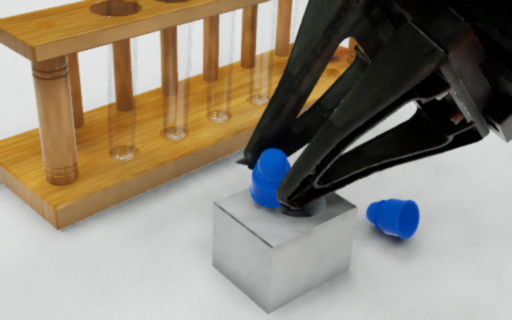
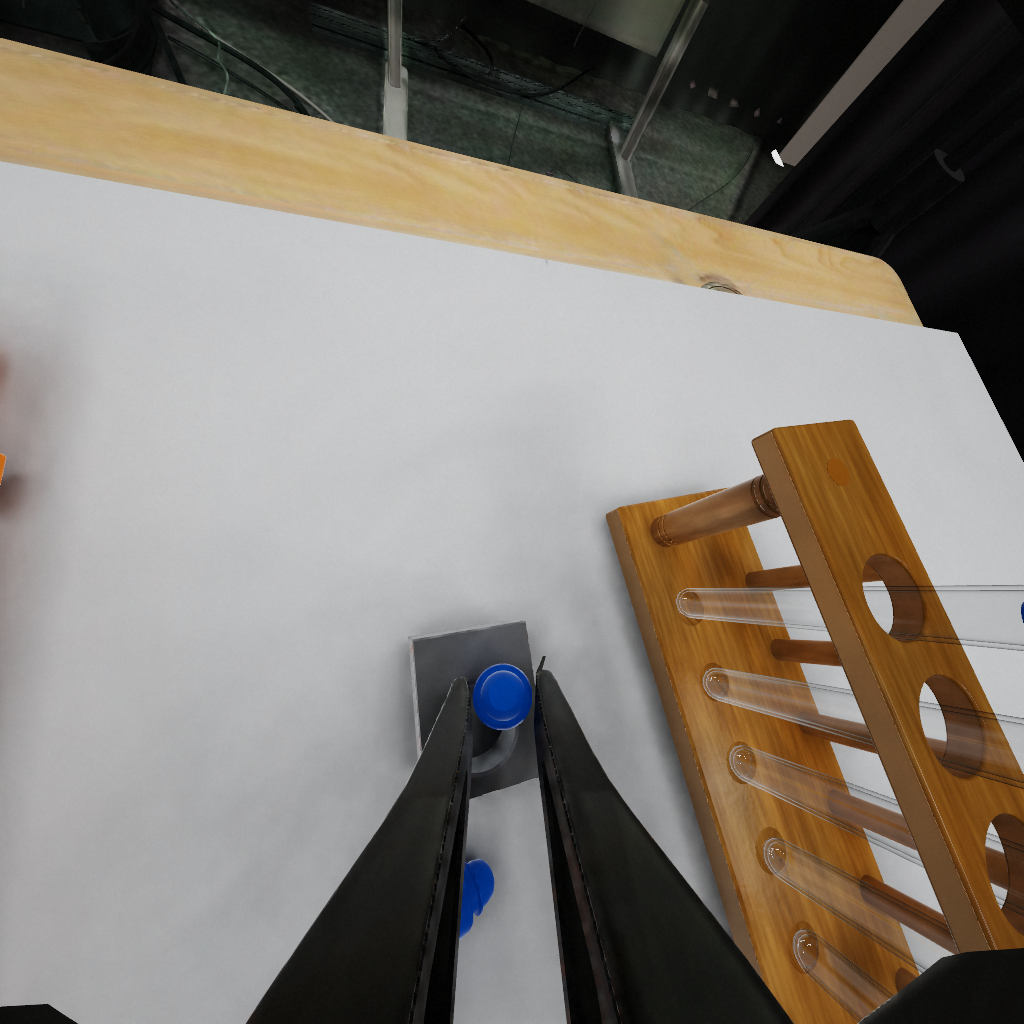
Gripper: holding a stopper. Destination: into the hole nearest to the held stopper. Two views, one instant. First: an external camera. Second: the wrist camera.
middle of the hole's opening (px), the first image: [298, 201]
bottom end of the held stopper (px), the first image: [271, 191]
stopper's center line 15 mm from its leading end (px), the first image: [273, 164]
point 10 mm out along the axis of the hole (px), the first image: [300, 179]
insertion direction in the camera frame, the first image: [-0.04, 0.86, 0.51]
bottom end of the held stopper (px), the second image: [502, 696]
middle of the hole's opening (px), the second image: [479, 728]
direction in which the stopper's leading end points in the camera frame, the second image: [-0.04, 0.46, 0.89]
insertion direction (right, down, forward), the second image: [-0.29, 0.28, 0.92]
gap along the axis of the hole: 4 mm
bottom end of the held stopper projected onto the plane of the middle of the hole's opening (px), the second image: [498, 693]
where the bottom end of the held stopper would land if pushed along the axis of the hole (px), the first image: [271, 199]
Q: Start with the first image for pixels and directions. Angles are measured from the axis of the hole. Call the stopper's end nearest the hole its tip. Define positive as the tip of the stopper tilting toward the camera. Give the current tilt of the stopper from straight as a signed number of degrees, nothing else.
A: -17.9
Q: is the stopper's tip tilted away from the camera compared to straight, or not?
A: yes
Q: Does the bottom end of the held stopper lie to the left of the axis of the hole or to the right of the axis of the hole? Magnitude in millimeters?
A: left, 10 mm
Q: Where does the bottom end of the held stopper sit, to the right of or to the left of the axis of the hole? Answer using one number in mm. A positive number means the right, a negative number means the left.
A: -10
